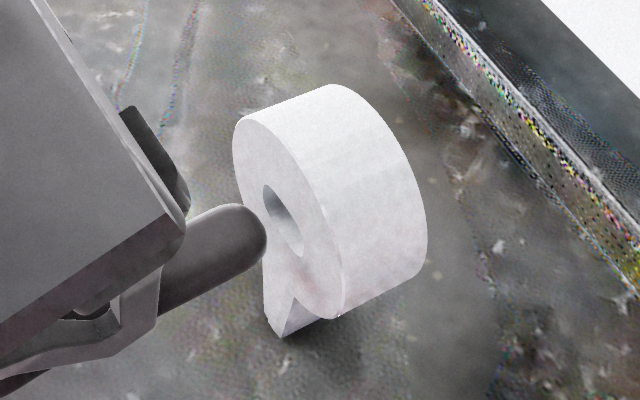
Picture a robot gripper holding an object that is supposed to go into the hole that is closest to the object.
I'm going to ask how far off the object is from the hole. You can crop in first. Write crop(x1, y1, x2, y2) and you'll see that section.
crop(130, 110, 340, 320)
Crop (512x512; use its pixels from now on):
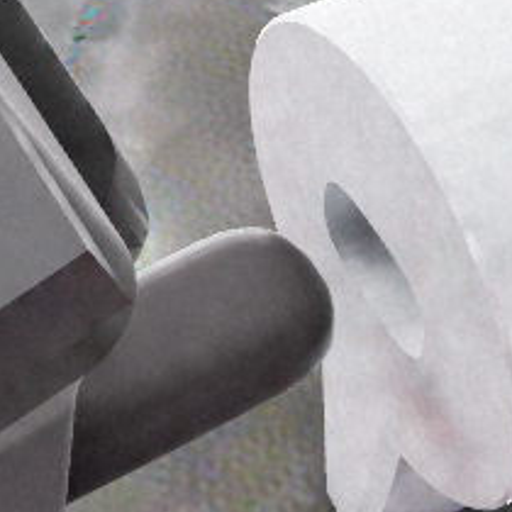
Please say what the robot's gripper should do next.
Tilt the object's rear end 3° up in the image and 2° toward the camera, pivoting on its leading end. Move the object 1.7 mm down in the image and 2.3 mm toward the camera. Then slide it straight in.
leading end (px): (317, 277)
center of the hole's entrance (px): (372, 268)
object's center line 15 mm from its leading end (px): (196, 340)
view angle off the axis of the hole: 71°
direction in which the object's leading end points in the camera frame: [0.83, -0.44, 0.34]
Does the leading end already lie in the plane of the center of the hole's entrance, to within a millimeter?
no
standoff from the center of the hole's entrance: 5.4 mm
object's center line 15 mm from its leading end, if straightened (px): (193, 332)
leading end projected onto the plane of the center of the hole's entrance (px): (360, 258)
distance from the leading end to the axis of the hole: 2.9 mm
